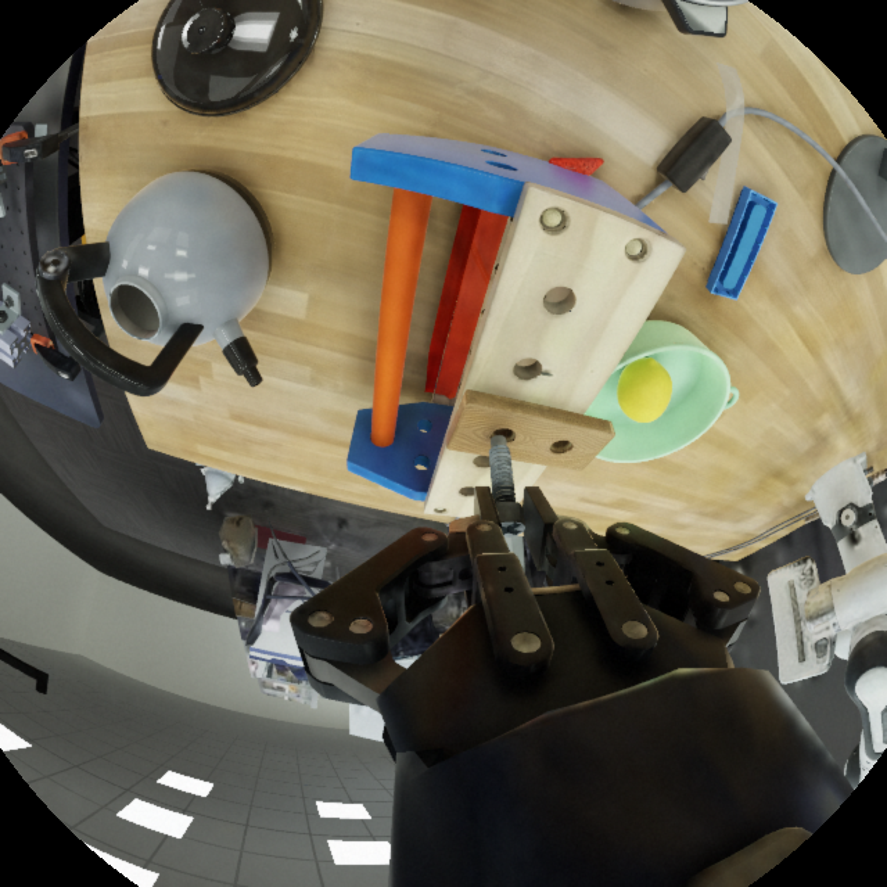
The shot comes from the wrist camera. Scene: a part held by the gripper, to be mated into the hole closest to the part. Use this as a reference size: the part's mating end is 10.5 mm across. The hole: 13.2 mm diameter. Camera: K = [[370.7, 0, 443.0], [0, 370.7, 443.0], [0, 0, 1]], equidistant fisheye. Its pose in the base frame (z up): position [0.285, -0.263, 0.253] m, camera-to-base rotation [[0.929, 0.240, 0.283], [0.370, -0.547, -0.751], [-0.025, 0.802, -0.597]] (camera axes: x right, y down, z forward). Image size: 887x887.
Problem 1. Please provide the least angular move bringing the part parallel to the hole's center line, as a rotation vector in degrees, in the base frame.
[2, 0, 0]
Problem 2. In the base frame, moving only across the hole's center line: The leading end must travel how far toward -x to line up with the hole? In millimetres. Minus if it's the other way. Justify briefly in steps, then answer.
Move to the right ≈ 2.7 mm, along [0.85, 0.53, 0.00]
Move further from the camera ≈ 2.1 mm, along [0.53, -0.85, 0.00]
x: 2.7 × 0.85 + 2.1 × 0.53 = 3.4 mm
Final answer: -3.4
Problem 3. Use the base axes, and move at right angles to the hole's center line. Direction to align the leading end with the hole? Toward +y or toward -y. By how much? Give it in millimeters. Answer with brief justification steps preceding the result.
Move to the right ≈ 2.7 mm, along [0.85, 0.53, 0.00]
Move further from the camera ≈ 2.1 mm, along [0.53, -0.85, 0.00]
y: 2.7 × 0.53 + 2.1 × -0.85 = -0.4 mm
Final answer: 0.4 mm -y
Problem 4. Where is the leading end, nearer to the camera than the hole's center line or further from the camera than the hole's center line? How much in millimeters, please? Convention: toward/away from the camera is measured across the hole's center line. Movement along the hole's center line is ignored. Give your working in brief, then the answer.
Leading end at (498, 439), hole at (503, 436)
Gap along the axis ≈ 3.1 mm
Pushed straight in, it lands at (497, 434)
Its miss has a component of 2.4 px nearer to the camera
Scale that way ≈ 1.14 px/mm
Offset = 2.4 / 1.14 = 2.1 mm
Final answer: 2.1 mm nearer
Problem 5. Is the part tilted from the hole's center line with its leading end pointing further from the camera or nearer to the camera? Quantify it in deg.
1° further
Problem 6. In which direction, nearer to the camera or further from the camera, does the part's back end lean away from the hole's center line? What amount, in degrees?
1° nearer
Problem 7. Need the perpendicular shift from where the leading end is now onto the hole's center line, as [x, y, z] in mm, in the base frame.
[3.4, -0.3, 0.0]
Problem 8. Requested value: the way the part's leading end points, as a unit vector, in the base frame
[-0.01, -0.03, -1.00]
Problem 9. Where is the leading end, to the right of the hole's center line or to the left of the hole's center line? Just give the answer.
left
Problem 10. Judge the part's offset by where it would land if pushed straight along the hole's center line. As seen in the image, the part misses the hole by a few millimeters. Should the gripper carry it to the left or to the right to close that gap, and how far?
To the right, 2.7 mm
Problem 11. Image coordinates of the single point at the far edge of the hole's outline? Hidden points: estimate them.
(503, 444)
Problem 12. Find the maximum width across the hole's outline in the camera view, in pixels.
24
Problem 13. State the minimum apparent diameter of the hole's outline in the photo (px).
15
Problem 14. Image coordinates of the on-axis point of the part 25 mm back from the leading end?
(502, 479)
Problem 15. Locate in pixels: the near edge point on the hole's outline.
(502, 429)
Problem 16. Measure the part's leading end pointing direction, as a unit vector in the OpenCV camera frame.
[0.01, -0.79, 0.61]
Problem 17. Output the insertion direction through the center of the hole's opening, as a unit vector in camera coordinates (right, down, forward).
[0.03, -0.80, 0.60]
